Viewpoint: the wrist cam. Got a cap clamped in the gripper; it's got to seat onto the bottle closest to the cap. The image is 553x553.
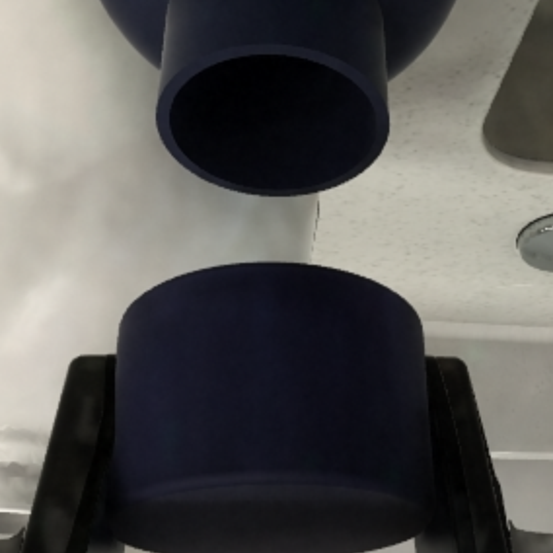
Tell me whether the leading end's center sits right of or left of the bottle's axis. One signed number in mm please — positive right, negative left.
1

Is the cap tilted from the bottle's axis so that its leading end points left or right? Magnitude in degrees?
0°

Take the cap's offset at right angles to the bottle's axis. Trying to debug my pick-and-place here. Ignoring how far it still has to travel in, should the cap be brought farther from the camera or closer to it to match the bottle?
Closer

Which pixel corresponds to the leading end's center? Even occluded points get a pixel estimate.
x=273, y=334

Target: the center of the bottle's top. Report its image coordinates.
x=274, y=129

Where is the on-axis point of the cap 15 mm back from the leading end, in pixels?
x=272, y=435

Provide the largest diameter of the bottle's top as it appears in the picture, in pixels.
233

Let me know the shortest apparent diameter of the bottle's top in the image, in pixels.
151

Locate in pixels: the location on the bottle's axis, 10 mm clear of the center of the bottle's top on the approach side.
x=273, y=180

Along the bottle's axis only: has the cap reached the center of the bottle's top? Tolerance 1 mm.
No

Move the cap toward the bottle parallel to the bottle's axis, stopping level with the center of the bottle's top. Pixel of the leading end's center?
x=277, y=145

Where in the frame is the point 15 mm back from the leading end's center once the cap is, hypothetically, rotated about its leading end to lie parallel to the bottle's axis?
x=272, y=435
